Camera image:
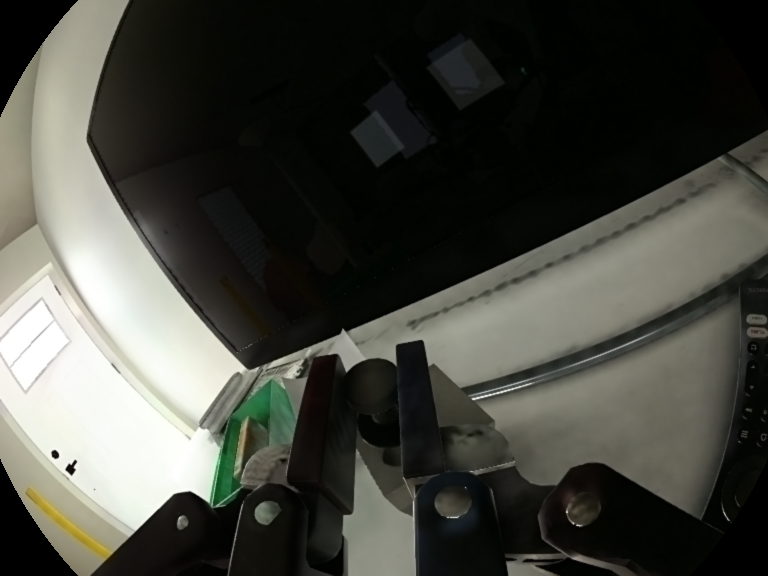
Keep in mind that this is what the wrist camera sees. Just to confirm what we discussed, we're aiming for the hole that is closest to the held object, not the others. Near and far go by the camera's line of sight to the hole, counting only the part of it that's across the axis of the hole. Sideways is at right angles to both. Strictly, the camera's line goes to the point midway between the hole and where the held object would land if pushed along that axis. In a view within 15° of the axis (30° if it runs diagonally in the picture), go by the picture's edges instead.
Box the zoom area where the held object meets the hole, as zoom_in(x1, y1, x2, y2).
zoom_in(300, 350, 490, 540)
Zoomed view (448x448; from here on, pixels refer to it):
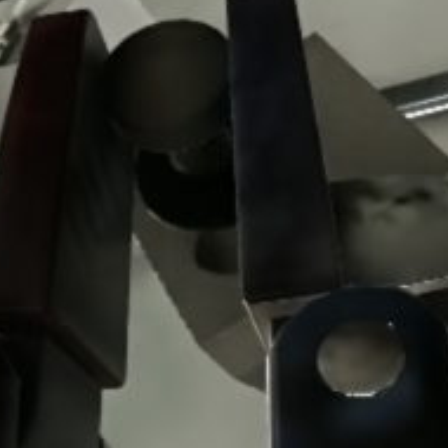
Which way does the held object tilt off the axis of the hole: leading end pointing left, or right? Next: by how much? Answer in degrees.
1° left
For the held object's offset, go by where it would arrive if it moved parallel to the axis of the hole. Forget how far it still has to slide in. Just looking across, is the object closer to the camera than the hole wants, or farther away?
closer
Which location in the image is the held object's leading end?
[211, 170]
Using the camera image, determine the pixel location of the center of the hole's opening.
[235, 216]
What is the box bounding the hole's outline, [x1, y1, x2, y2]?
[173, 162, 299, 274]
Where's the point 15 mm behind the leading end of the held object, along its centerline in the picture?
[180, 106]
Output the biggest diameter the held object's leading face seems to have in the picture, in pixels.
150
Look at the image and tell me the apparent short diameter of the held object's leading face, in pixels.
122
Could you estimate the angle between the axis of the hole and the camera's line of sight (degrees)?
29
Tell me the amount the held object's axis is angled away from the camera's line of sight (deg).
34
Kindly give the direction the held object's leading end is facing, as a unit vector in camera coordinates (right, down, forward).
[0.25, 0.82, 0.52]
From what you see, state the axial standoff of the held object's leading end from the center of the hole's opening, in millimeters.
26.4
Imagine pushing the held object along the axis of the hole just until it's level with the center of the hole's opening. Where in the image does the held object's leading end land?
[252, 246]
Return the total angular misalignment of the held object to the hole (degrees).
1
